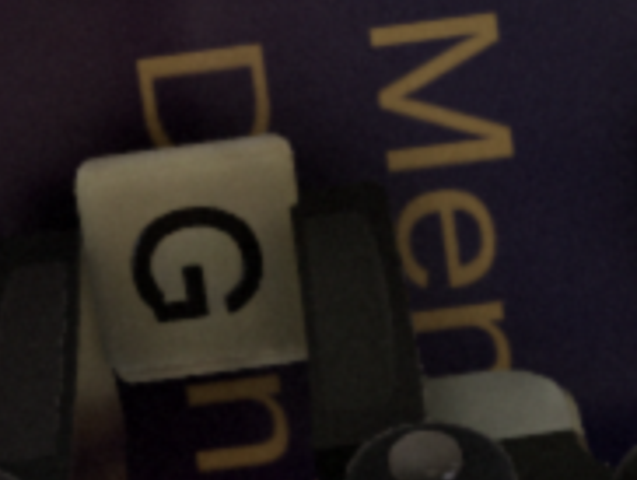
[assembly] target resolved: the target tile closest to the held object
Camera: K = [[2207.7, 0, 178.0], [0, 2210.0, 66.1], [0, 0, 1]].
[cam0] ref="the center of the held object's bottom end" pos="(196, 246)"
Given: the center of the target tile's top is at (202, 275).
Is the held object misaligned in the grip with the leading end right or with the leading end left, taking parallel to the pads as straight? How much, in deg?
0.3° left
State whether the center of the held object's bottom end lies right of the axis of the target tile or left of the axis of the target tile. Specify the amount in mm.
0.4 mm left
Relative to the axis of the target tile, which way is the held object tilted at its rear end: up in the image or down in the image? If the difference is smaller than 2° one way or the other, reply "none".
down
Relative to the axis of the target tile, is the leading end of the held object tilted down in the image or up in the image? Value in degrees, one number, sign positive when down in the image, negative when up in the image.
-5.4
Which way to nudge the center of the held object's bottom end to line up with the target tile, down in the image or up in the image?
down
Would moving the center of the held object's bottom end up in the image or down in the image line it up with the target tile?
down
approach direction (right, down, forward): [0.04, -0.16, 0.99]
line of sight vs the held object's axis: 19.4°
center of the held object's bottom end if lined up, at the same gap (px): (201, 292)
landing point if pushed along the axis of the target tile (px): (198, 230)
